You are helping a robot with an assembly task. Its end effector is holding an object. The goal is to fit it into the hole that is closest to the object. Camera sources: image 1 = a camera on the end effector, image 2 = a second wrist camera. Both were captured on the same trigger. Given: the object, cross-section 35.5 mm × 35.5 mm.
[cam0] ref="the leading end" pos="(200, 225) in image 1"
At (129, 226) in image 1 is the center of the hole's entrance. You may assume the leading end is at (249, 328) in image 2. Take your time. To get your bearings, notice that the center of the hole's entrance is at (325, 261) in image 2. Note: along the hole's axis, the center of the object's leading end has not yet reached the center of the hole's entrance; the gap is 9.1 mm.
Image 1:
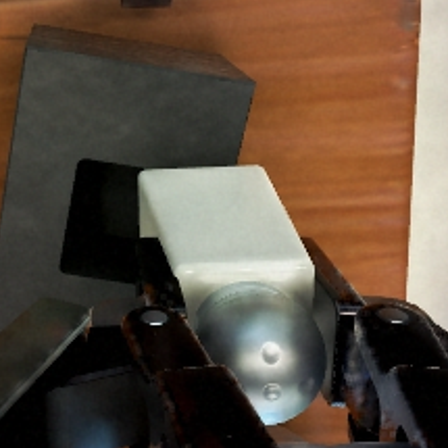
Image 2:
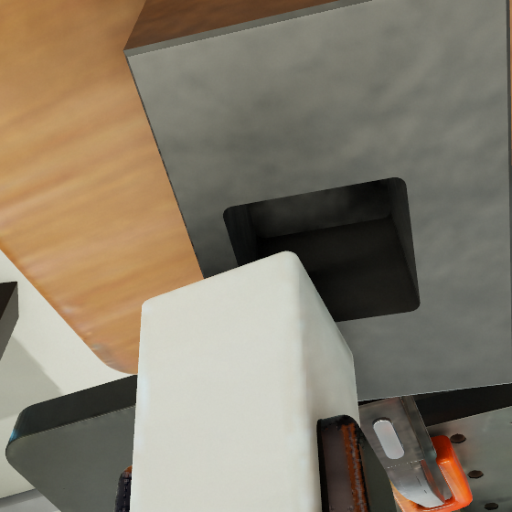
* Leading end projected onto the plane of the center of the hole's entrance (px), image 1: (195, 213)
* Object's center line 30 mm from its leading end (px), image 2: (252, 456)
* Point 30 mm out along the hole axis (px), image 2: (342, 373)
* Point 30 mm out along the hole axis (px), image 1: (138, 271)
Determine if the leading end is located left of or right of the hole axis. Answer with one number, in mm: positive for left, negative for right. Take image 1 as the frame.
-20.0
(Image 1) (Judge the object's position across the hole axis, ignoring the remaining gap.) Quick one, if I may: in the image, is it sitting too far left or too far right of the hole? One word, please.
right
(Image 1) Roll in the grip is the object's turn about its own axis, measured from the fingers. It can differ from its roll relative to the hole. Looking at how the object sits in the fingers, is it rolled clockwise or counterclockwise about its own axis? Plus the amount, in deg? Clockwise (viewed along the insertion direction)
Counterclockwise, 2°
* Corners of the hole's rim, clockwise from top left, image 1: (78, 157), (204, 177), (178, 291), (57, 272)
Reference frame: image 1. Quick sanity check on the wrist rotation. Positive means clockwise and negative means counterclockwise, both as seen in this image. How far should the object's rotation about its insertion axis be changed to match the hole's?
12°
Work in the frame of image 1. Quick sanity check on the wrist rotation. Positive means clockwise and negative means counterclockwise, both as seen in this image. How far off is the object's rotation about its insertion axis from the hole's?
-12°
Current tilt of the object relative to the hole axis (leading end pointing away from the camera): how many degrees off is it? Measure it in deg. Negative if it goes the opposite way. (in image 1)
1
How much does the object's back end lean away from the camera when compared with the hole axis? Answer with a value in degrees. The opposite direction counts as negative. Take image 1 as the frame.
-1
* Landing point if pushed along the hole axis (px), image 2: (249, 298)
